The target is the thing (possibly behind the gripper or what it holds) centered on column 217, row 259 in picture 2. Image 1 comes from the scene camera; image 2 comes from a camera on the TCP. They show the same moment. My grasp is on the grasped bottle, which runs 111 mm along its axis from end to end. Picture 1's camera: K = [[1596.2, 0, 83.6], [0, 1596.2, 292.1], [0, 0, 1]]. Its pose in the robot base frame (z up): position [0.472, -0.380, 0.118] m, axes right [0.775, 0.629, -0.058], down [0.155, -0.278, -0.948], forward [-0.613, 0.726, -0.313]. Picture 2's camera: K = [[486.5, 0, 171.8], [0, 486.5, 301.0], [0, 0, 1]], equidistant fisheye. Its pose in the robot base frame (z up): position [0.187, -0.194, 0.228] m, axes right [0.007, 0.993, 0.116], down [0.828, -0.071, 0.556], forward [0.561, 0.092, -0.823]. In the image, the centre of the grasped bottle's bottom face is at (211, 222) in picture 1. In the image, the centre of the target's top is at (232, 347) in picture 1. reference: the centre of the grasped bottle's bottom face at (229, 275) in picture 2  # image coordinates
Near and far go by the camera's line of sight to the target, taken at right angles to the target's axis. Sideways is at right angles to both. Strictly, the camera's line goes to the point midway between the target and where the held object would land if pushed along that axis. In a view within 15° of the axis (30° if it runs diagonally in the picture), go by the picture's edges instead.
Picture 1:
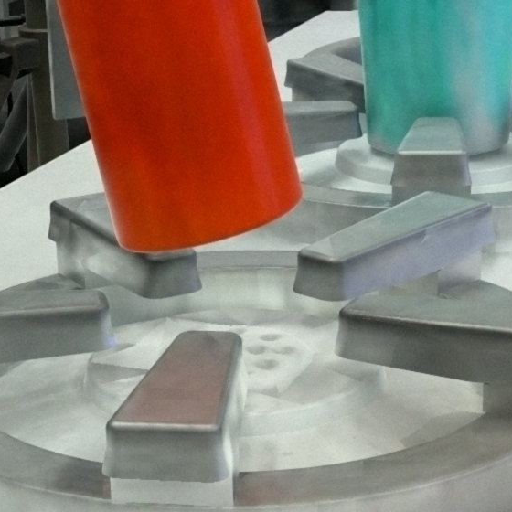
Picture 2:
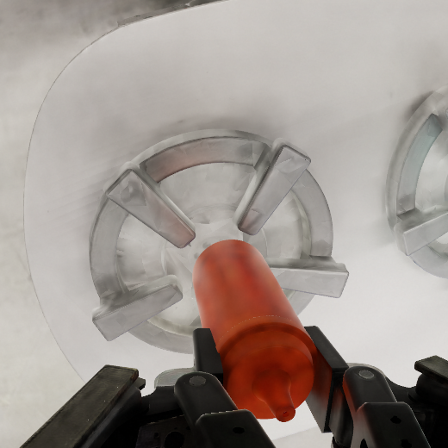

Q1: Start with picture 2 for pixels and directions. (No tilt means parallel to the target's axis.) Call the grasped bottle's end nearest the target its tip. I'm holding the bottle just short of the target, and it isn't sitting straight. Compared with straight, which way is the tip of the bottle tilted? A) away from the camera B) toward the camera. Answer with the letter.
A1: A

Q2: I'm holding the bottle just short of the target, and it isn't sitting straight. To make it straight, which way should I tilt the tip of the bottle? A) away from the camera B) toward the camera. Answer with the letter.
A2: B

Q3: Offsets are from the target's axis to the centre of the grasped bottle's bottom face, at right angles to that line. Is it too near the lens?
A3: Yes

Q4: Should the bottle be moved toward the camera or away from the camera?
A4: away from the camera
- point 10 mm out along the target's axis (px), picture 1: (230, 297)
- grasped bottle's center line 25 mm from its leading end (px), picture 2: (237, 294)
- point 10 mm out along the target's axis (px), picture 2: (221, 269)
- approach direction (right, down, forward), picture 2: [-0.12, -0.56, 0.82]
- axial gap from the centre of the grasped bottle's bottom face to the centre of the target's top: 23.7 mm
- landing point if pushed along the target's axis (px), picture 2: (219, 251)
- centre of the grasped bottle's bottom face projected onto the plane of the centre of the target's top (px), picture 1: (215, 341)

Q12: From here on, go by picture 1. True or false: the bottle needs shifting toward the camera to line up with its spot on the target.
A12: True
